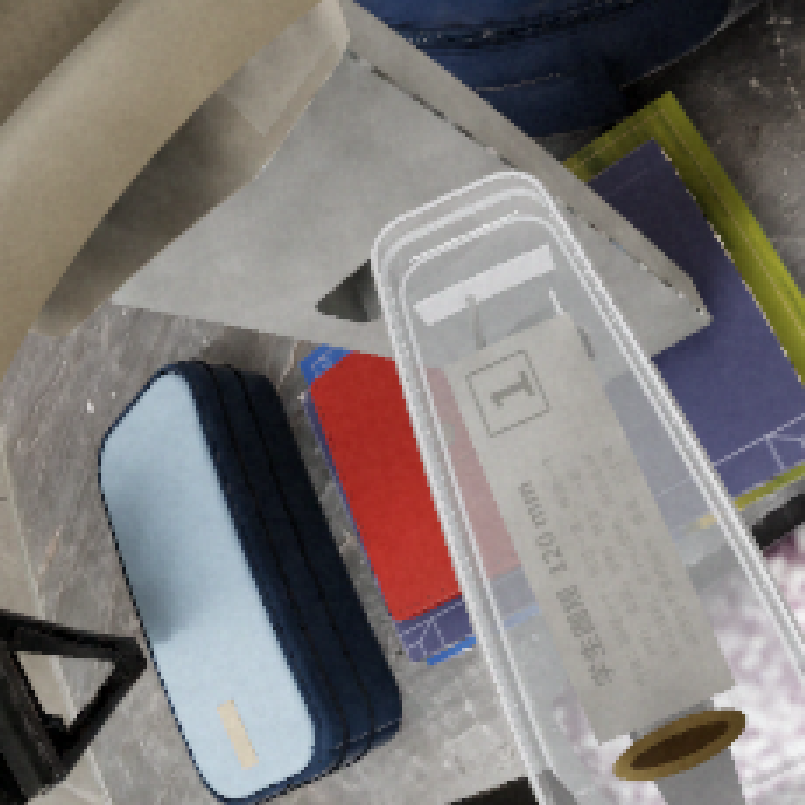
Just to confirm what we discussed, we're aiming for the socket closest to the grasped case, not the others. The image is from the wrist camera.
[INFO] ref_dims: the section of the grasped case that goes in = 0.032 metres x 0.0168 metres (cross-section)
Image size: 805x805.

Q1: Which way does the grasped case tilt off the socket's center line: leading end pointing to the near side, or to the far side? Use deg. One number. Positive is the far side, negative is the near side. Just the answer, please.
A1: 3
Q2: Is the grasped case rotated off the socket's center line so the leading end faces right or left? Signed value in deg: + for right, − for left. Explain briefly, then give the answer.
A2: Leading end at (454, 213)
50 mm back along its center line: (565, 473)
If it were straight, that would be at (572, 474)
The difference has a component of 6.9 px left
At about 6.75 px/mm, that's 6.9 / 6.75 = 1.0 mm
Its tail end leans asin(1.0 / 50) = 1° that way, so its leading end points right
Answer: 1
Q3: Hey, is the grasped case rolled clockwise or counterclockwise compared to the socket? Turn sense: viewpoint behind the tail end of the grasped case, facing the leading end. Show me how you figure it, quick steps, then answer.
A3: Across its leading end, its midline runs from (385, 245) to (524, 182)
Matched to the socket, that would run from (398, 256) to (515, 169)
So it's rolled about 21° clockwise
Answer: Clockwise
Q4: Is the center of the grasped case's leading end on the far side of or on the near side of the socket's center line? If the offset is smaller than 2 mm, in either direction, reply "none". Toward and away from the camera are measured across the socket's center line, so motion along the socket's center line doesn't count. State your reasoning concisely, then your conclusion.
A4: Leading end at (454, 213), socket at (401, 269)
Gap along the axis ≈ 1.3 mm
Pushed straight in, it lands at (451, 207)
Its miss has a component of 36.8 px to the near side
Scale that way ≈ 2.92 px/mm
Offset = 36.8 / 2.92 = 12.6 mm
Answer: Near side
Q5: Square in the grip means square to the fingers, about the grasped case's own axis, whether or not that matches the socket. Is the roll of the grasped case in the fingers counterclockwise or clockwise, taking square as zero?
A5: Clockwise
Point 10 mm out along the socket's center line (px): (419, 312)
